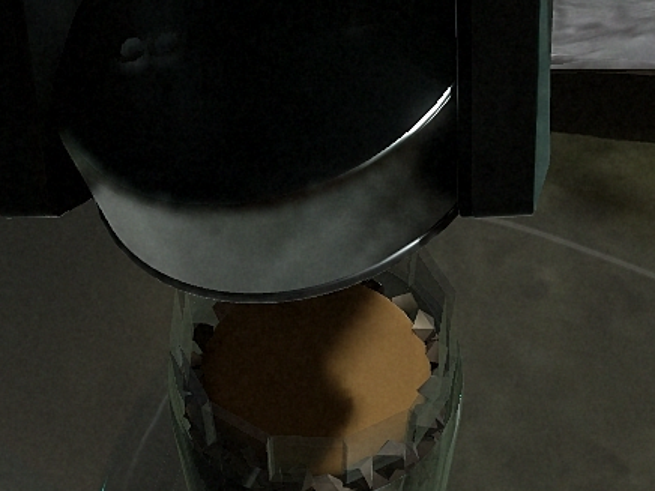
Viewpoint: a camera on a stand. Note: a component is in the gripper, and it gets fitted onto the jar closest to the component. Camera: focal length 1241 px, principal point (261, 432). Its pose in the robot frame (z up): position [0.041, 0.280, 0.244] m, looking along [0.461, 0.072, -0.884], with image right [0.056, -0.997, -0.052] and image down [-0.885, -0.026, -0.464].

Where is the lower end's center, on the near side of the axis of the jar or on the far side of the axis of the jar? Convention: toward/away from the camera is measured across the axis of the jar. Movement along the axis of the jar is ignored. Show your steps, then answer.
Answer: Lower end at (293, 132), jar at (313, 319)
Gap along the axis ≈ 33.2 mm
Pushed straight on, it lands at (300, 305)
Its miss has a component of 14.3 px to the far side
Scale that way ≈ 6.5 px/mm
Offset = 14.3 / 6.5 = 2.2 mm
=> far side

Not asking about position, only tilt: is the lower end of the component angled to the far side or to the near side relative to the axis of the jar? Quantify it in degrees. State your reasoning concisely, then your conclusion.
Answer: Lower end at (293, 132)
10 mm back along its center line: (271, 63)
If it were straight, that would be at (290, 63)
The difference has a component of 2.3 px to the far side
At about 7.53 px/mm, that's 2.3 / 7.53 = 0.3 mm
Its top leans asin(0.3 / 10) = 2° that way, so its lower end points to the near side
=> near side, 2 deg

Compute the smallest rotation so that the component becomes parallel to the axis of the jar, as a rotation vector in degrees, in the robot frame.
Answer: [11, -1, 0]

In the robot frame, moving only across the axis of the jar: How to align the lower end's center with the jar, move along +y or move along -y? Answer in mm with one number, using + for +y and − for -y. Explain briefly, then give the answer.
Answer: Move right ≈ 1.6 mm, along [0.07, -1.00, 0.00]
Move to the far side ≈ -2.2 mm, along [1.00, 0.07, 0.00]
y: 1.6 × -1.0 + -2.2 × 0.07 = -1.8 mm
=> -1.8

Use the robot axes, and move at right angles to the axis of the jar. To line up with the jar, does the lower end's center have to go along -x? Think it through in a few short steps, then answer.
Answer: Move right ≈ 1.6 mm, along [0.07, -1.00, 0.00]
Move to the far side ≈ -2.2 mm, along [1.00, 0.07, 0.00]
x: 1.6 × 0.07 + -2.2 × 1.0 = -2.1 mm
=> yes

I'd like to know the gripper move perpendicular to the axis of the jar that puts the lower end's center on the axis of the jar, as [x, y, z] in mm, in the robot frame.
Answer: [-2.1, -1.7, 0.0]

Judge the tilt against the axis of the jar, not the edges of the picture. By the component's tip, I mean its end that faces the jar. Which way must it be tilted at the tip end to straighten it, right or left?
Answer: left

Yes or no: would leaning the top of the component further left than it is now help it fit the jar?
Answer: no
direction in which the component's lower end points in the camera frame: [0.24, 0.48, 0.85]
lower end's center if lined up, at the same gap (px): (308, 147)
